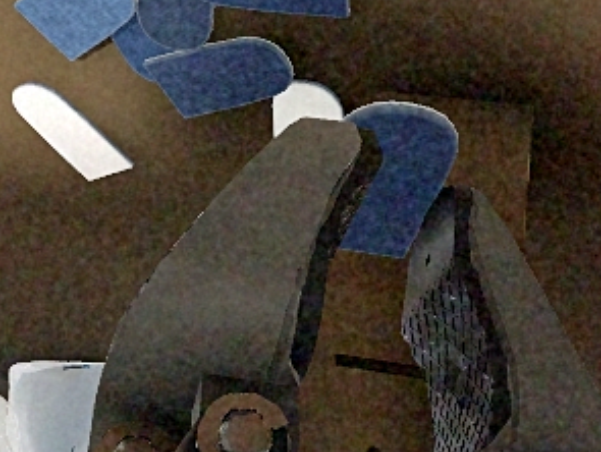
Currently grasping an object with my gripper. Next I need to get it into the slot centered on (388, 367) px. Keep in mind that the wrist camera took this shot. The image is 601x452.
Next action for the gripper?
Swing the object's rear end 15 degrees left and 6 degrees to the far side, pivoting on its leading end. Twist it 9 degrees clockwise, as seen from its rear end. Shift the object 6.6 mm right and 8.4 mm to the near side. Then slide it straight in.
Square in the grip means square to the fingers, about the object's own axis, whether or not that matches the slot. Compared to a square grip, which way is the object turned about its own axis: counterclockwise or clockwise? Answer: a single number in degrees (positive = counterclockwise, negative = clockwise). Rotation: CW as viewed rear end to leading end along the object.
1
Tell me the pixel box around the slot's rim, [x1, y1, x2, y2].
[332, 353, 444, 382]
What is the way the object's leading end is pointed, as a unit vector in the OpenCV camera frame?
[-0.19, 0.55, 0.81]
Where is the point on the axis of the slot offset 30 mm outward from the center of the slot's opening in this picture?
(389, 272)
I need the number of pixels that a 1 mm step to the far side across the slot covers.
4.9
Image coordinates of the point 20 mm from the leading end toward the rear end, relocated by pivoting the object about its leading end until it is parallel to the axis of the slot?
(343, 166)
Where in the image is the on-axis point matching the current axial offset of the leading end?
(389, 287)
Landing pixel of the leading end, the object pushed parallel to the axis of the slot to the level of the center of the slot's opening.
(351, 328)
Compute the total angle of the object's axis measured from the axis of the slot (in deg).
16 degrees
